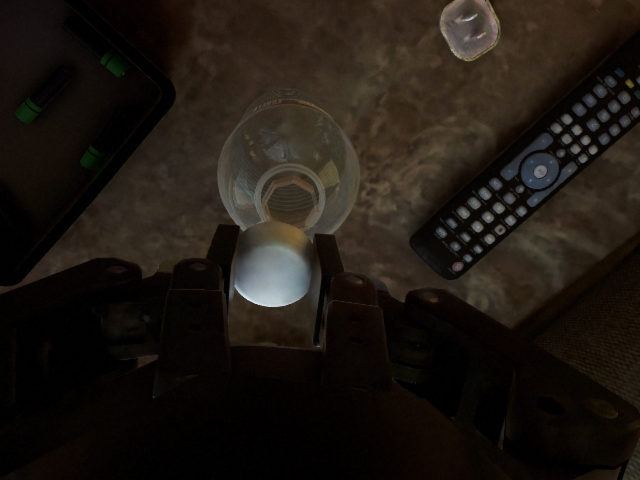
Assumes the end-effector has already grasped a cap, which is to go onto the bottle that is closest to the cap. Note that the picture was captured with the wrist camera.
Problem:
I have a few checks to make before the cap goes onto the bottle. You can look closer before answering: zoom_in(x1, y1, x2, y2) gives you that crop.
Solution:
zoom_in(180, 110, 380, 310)
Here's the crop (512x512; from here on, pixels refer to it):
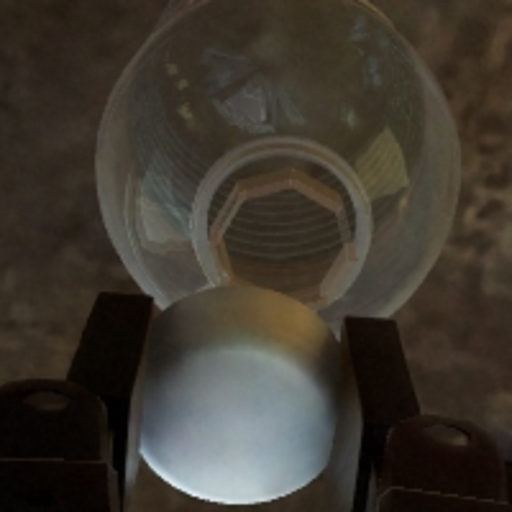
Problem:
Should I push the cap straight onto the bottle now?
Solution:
Not yet. Tilt the cap's rear end 14.4 degrees to the near side, pivoting on its leading end. Move the cap 5.9 mm right and 7.7 mm to the near side. Then guide it straight on.
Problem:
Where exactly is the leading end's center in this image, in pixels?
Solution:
[240, 374]
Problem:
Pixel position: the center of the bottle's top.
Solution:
[283, 251]
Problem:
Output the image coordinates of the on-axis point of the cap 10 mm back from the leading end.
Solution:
[237, 421]
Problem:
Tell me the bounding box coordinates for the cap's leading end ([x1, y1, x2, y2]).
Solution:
[133, 284, 345, 459]
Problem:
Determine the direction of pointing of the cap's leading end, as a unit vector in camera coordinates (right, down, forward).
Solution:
[-0.03, -0.54, 0.84]
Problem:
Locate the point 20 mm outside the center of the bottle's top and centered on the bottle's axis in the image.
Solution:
[285, 291]
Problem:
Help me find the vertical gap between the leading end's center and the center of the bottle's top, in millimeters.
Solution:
31.0 mm
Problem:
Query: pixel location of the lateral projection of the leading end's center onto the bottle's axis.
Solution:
[286, 317]
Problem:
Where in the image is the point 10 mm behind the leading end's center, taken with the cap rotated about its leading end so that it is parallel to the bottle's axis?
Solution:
[238, 403]
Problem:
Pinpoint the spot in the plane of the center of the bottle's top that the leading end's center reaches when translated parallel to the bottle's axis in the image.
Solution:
[243, 301]
